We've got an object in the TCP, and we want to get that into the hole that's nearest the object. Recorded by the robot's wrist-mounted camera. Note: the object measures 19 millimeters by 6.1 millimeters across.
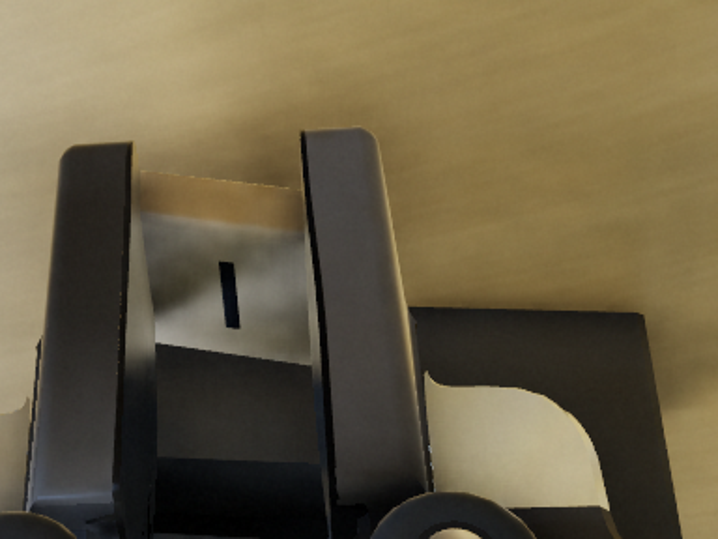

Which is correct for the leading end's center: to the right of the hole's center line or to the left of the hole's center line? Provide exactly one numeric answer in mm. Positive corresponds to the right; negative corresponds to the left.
+3.6

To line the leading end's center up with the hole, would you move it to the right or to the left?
Left

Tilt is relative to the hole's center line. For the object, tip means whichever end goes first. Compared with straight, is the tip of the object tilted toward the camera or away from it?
The tip is tilted 3° toward the camera.

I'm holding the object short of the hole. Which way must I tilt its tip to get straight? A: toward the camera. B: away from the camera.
B

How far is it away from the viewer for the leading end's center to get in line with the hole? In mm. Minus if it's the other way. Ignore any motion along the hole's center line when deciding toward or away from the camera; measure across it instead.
-10.2

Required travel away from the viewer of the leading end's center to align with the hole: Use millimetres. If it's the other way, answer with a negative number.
-10.2

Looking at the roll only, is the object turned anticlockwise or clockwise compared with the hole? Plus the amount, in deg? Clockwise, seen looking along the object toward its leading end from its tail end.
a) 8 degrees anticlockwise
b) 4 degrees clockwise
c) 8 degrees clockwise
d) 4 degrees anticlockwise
c

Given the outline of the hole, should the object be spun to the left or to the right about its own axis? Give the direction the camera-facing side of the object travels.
Right

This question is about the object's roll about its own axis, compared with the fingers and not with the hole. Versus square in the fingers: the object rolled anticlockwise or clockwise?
Clockwise
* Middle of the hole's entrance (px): (224, 497)
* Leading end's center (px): (242, 333)
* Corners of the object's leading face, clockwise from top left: (157, 296), (343, 322), (333, 372), (142, 344)
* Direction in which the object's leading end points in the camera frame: [0.09, 0.77, 0.63]

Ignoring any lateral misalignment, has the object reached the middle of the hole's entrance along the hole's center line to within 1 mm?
No
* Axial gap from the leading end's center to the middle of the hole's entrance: 12.5 mm
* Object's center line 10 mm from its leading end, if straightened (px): (236, 271)
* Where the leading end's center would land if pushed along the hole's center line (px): (249, 403)
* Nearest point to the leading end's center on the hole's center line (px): (215, 429)
